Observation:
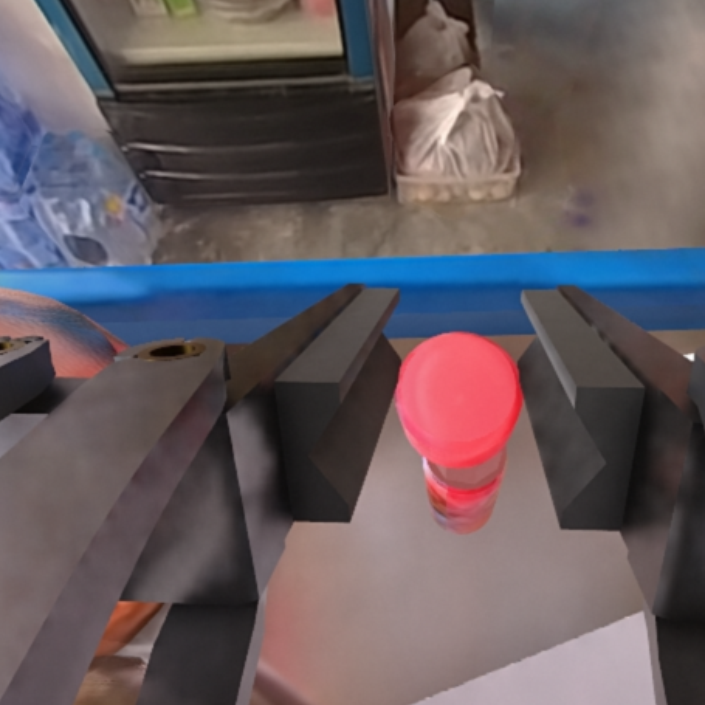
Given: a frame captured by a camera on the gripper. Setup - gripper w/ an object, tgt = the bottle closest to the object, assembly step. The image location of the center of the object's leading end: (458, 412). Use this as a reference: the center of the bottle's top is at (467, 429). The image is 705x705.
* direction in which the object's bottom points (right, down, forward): [0.03, 0.28, 0.96]
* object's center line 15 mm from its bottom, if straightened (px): (459, 385)
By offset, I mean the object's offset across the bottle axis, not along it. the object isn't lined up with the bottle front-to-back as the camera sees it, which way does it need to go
back, away from the camera
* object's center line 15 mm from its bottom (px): (458, 393)
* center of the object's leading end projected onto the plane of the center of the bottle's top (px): (456, 441)
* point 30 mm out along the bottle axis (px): (472, 382)
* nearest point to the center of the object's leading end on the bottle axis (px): (470, 398)
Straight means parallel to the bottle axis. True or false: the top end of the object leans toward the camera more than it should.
True
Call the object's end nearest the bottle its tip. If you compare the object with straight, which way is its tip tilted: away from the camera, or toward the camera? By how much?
Away from the camera, 7 degrees
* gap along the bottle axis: 21.0 mm
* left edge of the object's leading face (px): (401, 408)
